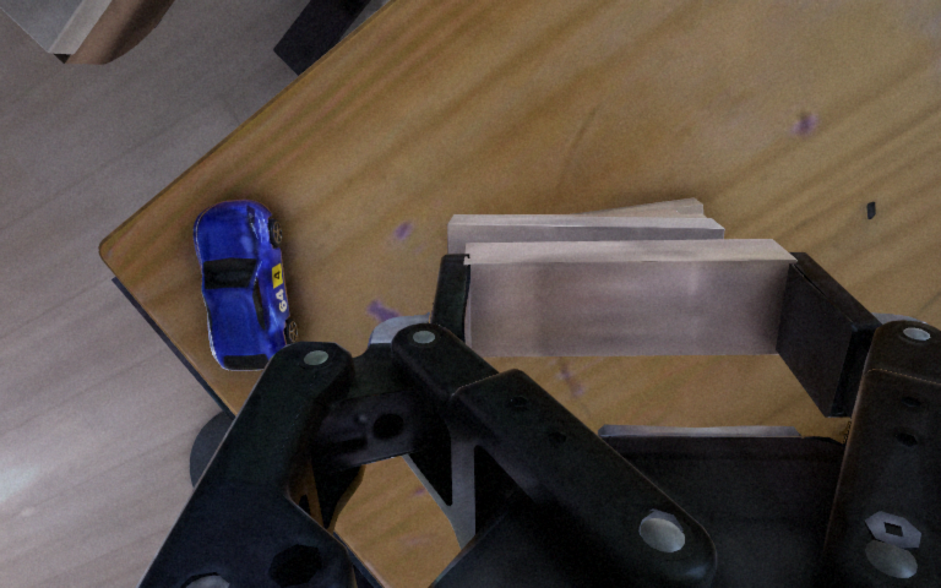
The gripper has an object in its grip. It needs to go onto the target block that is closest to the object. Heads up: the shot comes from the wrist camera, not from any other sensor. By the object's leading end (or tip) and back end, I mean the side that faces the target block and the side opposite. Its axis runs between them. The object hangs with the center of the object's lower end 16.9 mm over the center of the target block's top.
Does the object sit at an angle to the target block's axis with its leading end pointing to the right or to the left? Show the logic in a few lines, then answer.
Leading end at [614, 286]
10 mm back along its center line: [621, 302]
If it were straight, that would be at [618, 298]
The difference has a component of 1.7 px to the right
At about 4.27 px/mm, that's 1.7 / 4.27 = 0.4 mm
Its back end leans asin(0.4 / 10) = 2° that way, so its leading end points to the left
So: Left

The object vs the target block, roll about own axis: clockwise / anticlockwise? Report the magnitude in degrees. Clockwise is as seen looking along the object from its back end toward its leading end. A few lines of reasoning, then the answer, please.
Across its leading end, its midline runs from [466, 288] to [764, 284]
Matched to the target block, that would run from [466, 286] to [764, 286]
So it's rolled about 1° anticlockwise
So: 1° anticlockwise

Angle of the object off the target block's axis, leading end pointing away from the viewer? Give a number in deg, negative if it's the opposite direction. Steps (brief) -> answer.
Leading end at [614, 286]
10 mm back along its center line: [621, 302]
If it were straight, that would be at [618, 298]
The difference has a component of 4.9 px away from the viewer
At about 3.95 px/mm, that's 4.9 / 3.95 = 1.2 mm
Its back end leans asin(1.2 / 10) = 7° that way, so its leading end points toward the viewer
So: -7

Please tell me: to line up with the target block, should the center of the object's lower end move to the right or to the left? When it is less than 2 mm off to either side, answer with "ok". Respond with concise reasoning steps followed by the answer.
Leading end at [614, 286], target block at [581, 269]
Gap along the axis ≈ 16.9 mm
Pushed straight on, it lands at [608, 268]
Its miss has a component of 26.3 px to the right
Scale that way ≈ 3.66 px/mm
Offset = 26.3 / 3.66 = 7.2 mm
So: Left

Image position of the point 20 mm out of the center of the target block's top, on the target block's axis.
[585, 290]

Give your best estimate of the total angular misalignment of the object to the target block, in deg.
8
